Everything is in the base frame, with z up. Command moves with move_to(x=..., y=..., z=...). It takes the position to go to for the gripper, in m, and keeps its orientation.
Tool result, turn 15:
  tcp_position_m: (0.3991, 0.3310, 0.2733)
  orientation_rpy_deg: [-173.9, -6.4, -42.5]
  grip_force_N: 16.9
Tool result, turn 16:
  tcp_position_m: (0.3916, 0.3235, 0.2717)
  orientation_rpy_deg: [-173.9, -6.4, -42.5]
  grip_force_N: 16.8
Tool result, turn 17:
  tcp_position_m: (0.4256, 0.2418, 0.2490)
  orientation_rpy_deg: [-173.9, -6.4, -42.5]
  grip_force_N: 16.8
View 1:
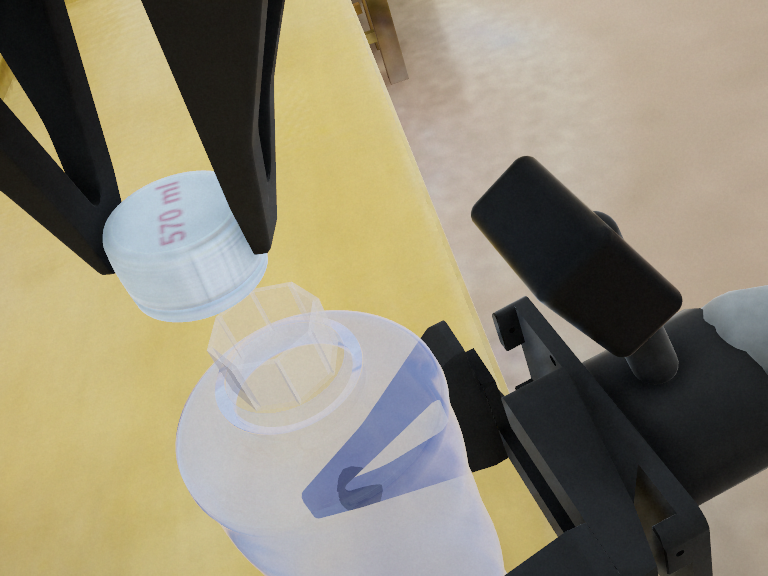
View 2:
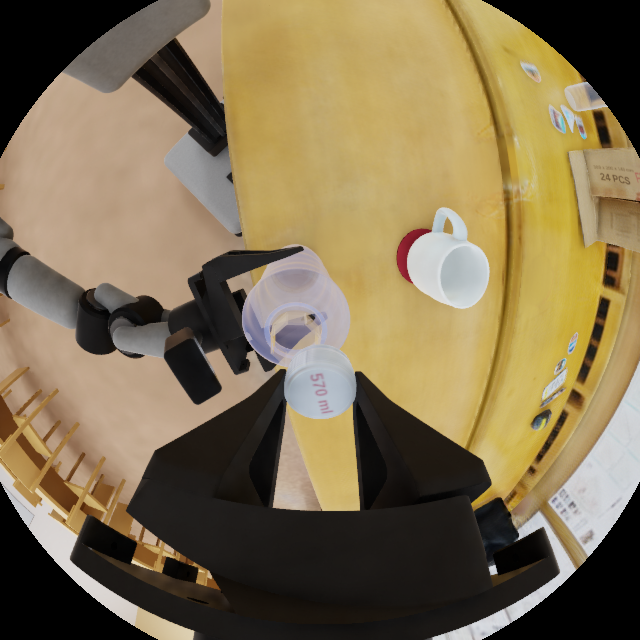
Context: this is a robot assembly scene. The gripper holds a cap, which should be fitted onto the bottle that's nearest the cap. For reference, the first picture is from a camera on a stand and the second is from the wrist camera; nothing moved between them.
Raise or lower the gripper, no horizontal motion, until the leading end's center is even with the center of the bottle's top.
move_to(x=0.4256, y=0.2418, z=0.2388)
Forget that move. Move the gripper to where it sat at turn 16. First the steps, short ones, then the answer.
Now at (0.4256, 0.2418, 0.2490)
Move by (-0.0340, 0.0817, 0.0227)
x: 0.4256 - 0.0340 = 0.3916
y: 0.2418 + 0.0817 = 0.3235
z: 0.2490 + 0.0227 = 0.2717
Answer: move_to(x=0.3916, y=0.3235, z=0.2717)
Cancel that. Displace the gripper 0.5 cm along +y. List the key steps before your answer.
Now at (0.4256, 0.2418, 0.2490)
Move by (0.0000, 0.0050, 0.0000)
x: 0.4256 + 0.0000 = 0.4256
y: 0.2418 + 0.0050 = 0.2468
z: 0.2490 + 0.0000 = 0.2490
Answer: move_to(x=0.4256, y=0.2468, z=0.2490)
